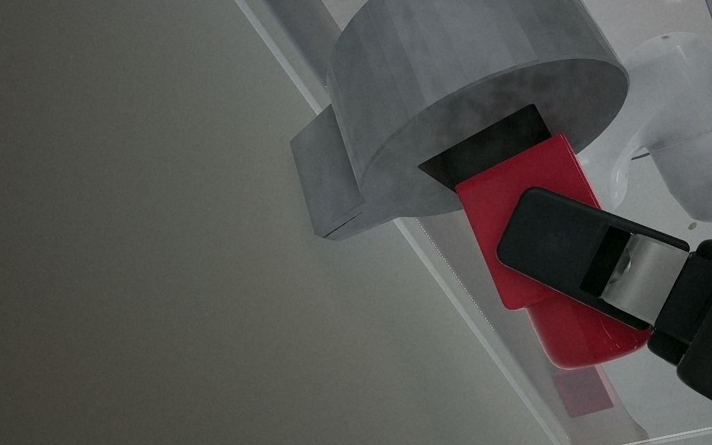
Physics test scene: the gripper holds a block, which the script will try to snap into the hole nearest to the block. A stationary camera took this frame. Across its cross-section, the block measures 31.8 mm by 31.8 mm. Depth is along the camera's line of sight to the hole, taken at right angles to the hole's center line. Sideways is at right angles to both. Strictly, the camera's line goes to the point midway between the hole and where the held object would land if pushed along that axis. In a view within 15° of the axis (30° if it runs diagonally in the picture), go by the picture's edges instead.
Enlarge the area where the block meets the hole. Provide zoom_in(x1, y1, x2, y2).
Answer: zoom_in(280, 10, 700, 430)
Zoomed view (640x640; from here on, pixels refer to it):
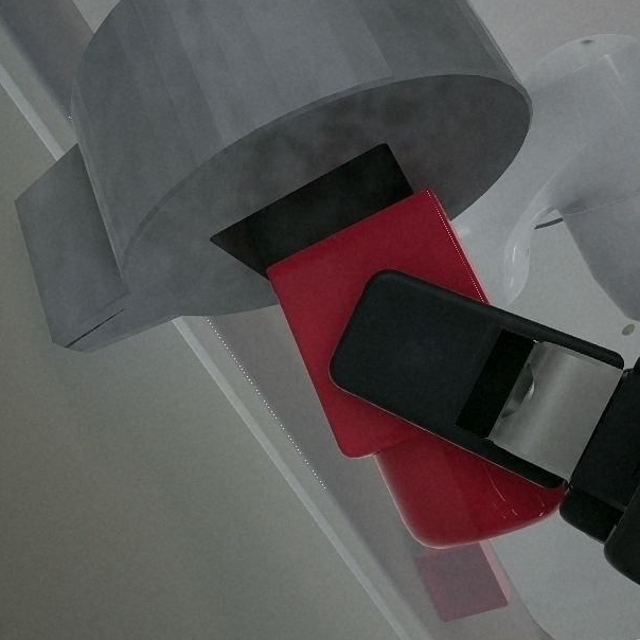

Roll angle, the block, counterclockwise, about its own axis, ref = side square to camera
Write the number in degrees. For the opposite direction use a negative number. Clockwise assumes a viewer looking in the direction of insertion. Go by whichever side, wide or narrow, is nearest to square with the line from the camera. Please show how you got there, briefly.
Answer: Across its leading end, its midline runs from (290, 282) to (443, 208)
Square to the camera, that would run from (287, 280) to (444, 211)
So it's rolled about 7° counterclockwise
Answer: 7

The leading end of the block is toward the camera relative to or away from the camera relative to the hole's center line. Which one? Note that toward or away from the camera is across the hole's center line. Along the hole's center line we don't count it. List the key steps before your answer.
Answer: Leading end at (363, 247), hole at (319, 222)
Gap along the axis ≈ 4.0 mm
Pushed straight in, it lands at (354, 230)
Its miss has a component of 22.1 px away from the camera
Scale that way ≈ 1.97 px/mm
Offset = 22.1 / 1.97 = 11.2 mm
Answer: away

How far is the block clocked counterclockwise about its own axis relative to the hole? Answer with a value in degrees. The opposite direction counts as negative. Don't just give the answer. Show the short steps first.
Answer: Across its leading end, its midline runs from (290, 282) to (443, 208)
Matched to the hole, that would run from (289, 282) to (443, 209)
So it's rolled about 1° counterclockwise
Answer: 1

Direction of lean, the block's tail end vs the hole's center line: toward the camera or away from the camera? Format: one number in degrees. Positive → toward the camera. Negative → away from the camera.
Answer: -4

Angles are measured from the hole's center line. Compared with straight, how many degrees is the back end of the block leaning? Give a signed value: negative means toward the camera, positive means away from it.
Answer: +4°

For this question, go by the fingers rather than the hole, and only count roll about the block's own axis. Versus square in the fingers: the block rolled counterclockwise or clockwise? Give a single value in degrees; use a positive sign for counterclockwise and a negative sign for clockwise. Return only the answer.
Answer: 0
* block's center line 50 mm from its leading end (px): (476, 494)
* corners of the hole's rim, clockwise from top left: (206, 238), (385, 140), (421, 206), (270, 281)
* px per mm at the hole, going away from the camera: 2.1
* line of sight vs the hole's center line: 67°
